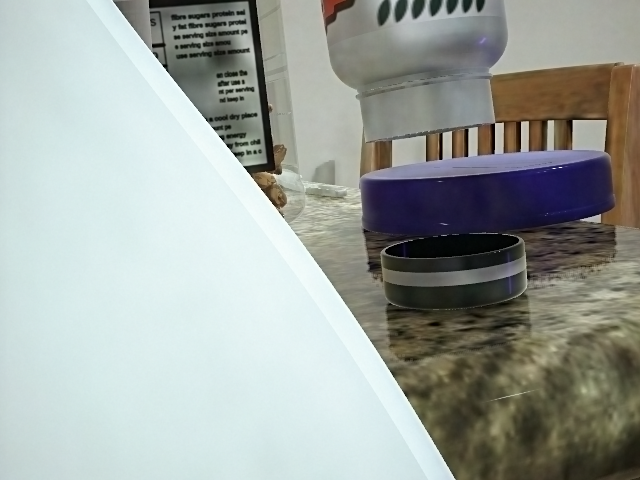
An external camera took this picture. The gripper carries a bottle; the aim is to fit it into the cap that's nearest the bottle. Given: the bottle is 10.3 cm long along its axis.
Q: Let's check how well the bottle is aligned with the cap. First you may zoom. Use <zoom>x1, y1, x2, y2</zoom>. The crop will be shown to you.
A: <zoom>270, 0, 620, 350</zoom>
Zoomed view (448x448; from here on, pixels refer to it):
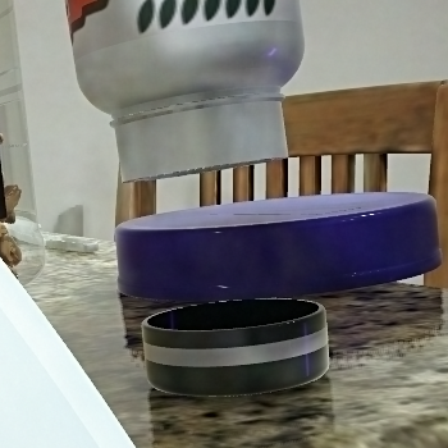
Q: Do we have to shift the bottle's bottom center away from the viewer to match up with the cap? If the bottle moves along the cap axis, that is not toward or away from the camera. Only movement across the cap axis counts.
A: no
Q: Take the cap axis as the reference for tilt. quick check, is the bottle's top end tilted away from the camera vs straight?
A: yes
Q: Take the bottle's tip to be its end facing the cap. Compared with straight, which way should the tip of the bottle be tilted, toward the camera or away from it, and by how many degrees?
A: Away from the camera, 4°
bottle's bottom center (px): (204, 170)
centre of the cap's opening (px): (232, 313)
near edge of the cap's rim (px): (234, 328)
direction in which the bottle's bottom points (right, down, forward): [0.15, 0.99, 0.07]
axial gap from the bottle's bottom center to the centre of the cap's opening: 31.3 mm
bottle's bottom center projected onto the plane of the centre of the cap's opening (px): (217, 309)
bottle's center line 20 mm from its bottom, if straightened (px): (196, 78)
